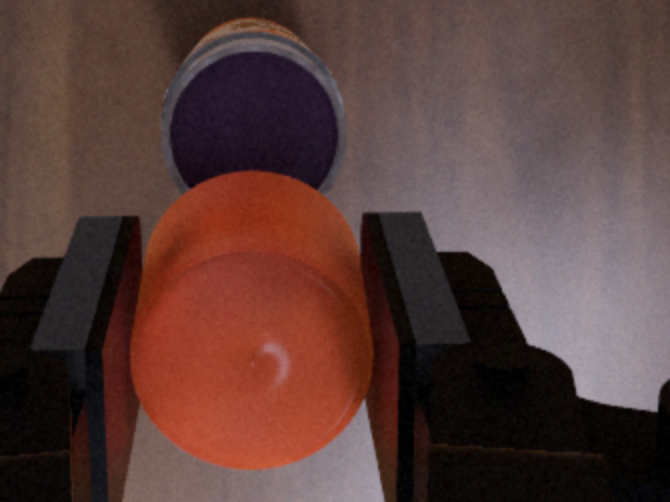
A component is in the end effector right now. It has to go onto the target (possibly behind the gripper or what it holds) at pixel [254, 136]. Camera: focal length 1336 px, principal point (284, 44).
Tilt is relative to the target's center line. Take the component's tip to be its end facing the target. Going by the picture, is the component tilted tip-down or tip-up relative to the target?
tip-up

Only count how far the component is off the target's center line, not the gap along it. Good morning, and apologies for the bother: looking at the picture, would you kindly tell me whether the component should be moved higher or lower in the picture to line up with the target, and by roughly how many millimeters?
Higher, by 15.8 mm
